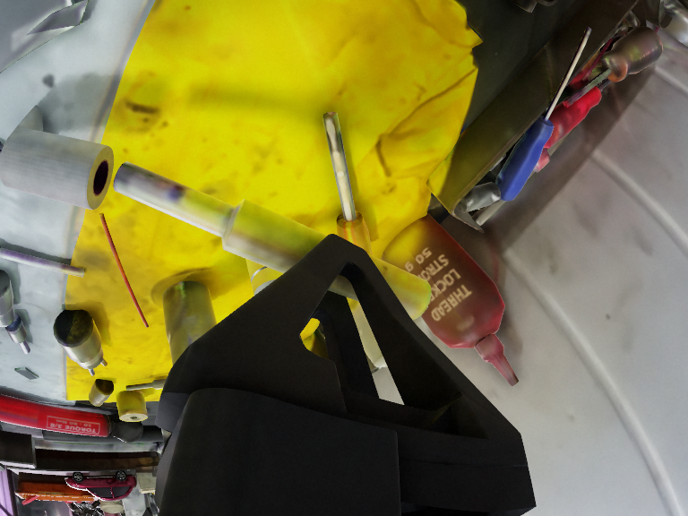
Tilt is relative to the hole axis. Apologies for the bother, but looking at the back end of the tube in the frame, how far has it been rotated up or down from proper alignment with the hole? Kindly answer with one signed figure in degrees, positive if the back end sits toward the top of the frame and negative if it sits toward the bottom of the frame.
-8°
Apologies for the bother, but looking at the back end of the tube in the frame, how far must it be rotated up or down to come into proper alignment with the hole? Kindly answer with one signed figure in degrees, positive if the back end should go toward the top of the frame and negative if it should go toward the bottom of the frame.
+8°
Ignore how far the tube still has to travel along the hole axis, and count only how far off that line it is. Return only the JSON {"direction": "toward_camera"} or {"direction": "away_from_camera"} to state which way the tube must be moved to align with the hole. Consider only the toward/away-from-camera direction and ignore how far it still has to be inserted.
{"direction": "away_from_camera"}
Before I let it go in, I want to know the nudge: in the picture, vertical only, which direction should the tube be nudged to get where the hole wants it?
Down
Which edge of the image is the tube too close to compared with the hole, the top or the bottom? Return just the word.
top
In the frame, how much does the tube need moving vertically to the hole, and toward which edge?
2 mm, toward the bottom edge
